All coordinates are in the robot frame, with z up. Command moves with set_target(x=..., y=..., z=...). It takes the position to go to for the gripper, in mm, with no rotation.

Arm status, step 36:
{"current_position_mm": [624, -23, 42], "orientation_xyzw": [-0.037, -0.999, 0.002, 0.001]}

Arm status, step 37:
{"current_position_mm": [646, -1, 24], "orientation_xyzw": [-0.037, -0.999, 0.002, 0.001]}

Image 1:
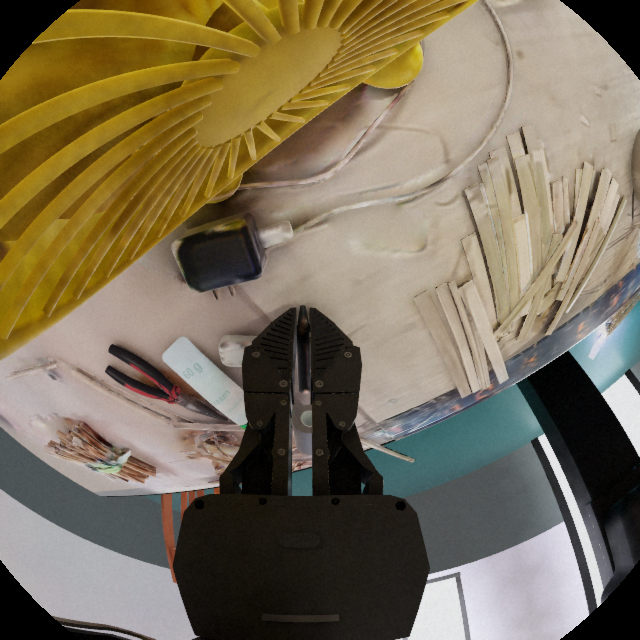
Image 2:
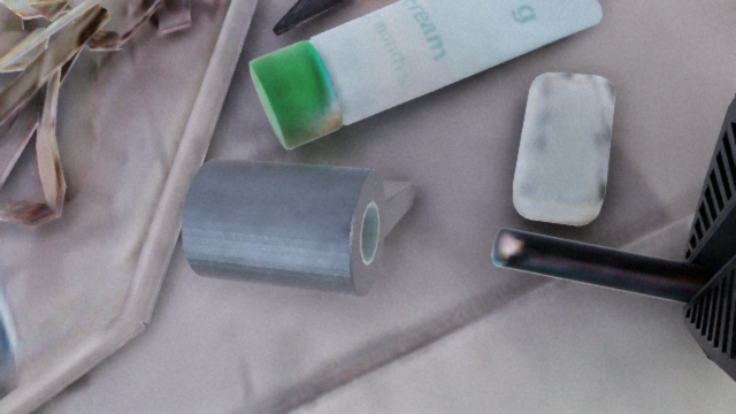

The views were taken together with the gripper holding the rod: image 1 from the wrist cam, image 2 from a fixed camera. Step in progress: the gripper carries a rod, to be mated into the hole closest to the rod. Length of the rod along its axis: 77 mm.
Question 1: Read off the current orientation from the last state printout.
[-0.037, -0.999, 0.002, 0.001]
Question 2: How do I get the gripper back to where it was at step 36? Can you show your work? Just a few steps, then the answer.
Now at [646, -1, 24]
Move by [-22, -22, 18]
x: 646 - 22 = 624
y: -1 - 22 = -23
z: 24 + 18 = 42
=> set_target(x=624, y=-23, z=42)
